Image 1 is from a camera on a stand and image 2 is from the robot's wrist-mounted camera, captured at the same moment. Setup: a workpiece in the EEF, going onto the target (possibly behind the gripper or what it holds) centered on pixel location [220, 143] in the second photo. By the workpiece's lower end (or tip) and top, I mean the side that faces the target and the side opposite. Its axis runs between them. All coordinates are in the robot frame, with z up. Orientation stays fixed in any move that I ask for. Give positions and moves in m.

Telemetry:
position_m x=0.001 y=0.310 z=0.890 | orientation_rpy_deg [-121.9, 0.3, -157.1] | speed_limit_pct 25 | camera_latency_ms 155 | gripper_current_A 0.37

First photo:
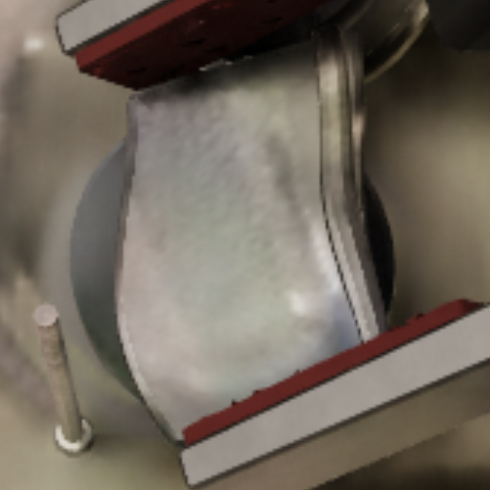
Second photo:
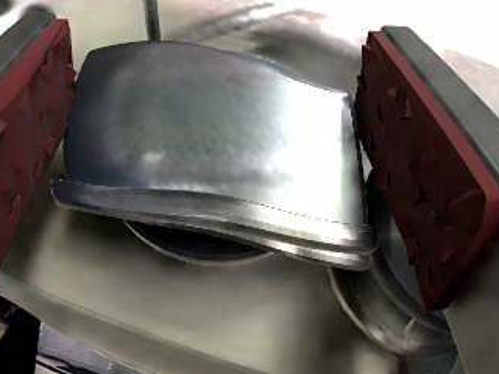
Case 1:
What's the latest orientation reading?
[-121.9, 0.3, -157.1]
